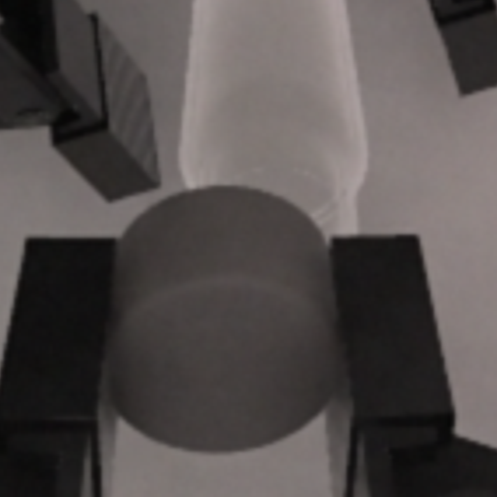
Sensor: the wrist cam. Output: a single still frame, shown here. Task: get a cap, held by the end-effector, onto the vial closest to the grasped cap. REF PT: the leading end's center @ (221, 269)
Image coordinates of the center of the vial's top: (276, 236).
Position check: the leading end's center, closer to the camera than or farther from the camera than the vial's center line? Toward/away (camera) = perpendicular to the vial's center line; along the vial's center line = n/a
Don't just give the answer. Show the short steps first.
Leading end at (221, 269), vial at (276, 236)
Gap along the axis ≈ 7.6 mm
Pushed straight on, it lands at (223, 217)
Its miss has a component of 19.2 px closer to the camera
Scale that way ≈ 8.39 px/mm
Offset = 19.2 / 8.39 = 2.3 mm
Final answer: closer
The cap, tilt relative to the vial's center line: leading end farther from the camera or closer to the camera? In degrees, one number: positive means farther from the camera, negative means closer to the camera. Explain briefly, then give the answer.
If it were straight, the cap would be seen about 39° from end-on
It's seen about 43° from end-on
Its tail end leans 43 - 39 = 4° farther from the camera, so its leading end points closer to the camera
Final answer: -4
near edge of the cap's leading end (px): (220, 180)
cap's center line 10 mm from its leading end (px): (221, 352)
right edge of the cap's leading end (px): (332, 266)
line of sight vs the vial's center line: 38 degrees
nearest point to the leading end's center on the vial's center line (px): (278, 288)
